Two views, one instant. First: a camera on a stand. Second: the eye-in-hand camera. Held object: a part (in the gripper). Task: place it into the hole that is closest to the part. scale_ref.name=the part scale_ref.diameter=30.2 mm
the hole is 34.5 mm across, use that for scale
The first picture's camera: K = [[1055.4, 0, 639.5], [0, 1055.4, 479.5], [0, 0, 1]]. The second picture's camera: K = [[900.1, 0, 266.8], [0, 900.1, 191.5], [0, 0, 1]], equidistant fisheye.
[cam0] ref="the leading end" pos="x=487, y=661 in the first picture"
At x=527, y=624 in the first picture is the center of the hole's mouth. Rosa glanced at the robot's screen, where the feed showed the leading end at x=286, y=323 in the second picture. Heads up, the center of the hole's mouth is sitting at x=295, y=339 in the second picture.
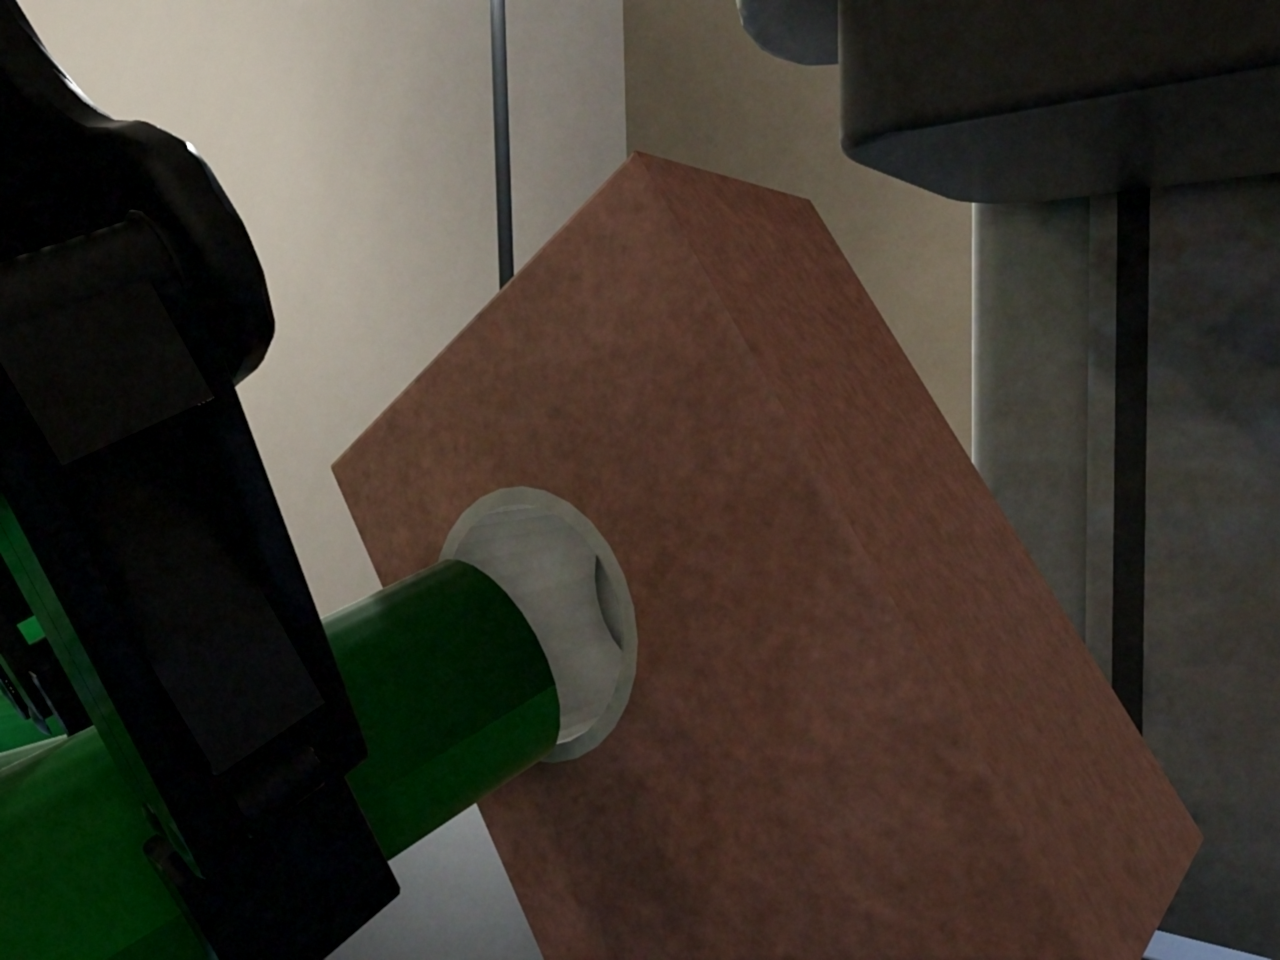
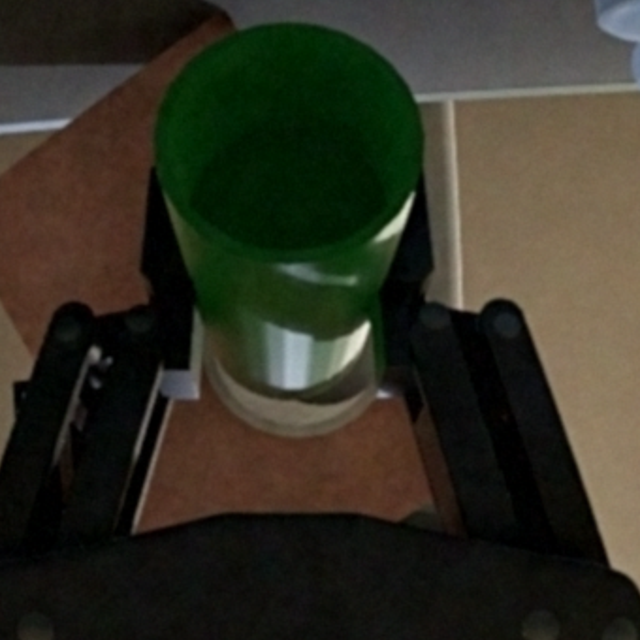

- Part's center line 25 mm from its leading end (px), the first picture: x=324, y=752
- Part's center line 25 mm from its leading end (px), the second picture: x=287, y=283
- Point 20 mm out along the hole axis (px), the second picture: x=277, y=343
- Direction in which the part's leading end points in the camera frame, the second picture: [0.02, 0.40, 0.92]
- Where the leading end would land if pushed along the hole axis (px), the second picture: x=294, y=322
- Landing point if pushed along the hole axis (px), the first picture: x=529, y=648
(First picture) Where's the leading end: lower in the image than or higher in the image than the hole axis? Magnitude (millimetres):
3.4 mm lower
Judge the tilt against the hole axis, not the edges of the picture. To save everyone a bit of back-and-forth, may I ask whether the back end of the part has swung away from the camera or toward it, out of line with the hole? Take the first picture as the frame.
Away
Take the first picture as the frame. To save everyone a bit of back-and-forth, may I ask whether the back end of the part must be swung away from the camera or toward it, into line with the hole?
Toward
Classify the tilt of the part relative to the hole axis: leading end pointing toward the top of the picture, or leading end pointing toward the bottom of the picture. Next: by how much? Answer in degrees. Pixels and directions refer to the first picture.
12° up
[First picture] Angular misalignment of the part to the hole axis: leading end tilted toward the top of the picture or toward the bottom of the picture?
Up
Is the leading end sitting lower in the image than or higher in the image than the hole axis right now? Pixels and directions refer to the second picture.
Higher
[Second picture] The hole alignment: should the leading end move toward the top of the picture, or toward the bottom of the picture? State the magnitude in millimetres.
3.5 mm down
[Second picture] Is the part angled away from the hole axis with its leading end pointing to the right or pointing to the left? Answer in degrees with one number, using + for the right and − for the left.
-10
